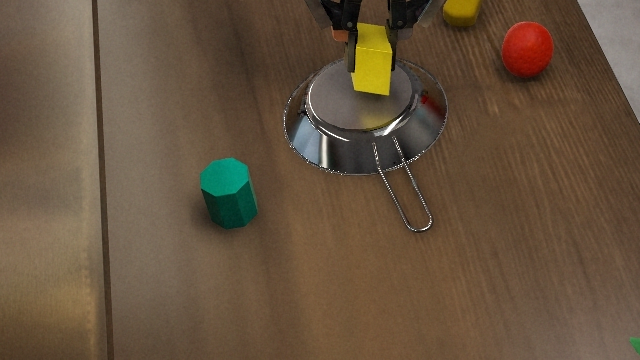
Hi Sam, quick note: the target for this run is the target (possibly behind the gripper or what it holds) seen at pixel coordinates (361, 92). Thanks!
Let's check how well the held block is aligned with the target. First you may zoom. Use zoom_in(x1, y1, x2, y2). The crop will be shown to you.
zoom_in(230, 10, 470, 250)
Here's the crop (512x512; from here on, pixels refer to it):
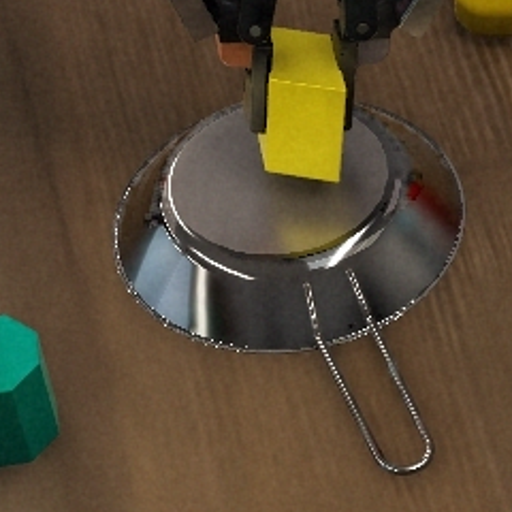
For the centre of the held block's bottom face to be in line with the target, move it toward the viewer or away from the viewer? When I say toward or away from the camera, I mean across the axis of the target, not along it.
toward
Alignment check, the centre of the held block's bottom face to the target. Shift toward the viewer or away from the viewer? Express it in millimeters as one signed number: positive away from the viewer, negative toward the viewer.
-2.5
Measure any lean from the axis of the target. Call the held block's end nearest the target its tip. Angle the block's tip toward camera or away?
away
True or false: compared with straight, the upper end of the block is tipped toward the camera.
False
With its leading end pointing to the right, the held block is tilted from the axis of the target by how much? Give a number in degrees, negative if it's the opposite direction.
-10
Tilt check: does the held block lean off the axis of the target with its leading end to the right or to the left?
left
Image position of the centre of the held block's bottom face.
(295, 149)
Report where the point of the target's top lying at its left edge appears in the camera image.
(162, 193)
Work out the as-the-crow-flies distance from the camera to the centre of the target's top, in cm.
91.3 cm
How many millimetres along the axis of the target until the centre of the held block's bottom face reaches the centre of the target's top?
10.3 mm
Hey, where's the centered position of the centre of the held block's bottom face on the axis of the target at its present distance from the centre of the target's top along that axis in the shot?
(278, 156)
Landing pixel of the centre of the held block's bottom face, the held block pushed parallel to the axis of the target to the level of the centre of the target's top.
(298, 168)
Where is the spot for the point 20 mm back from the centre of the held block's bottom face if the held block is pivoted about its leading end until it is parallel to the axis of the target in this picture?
(290, 110)
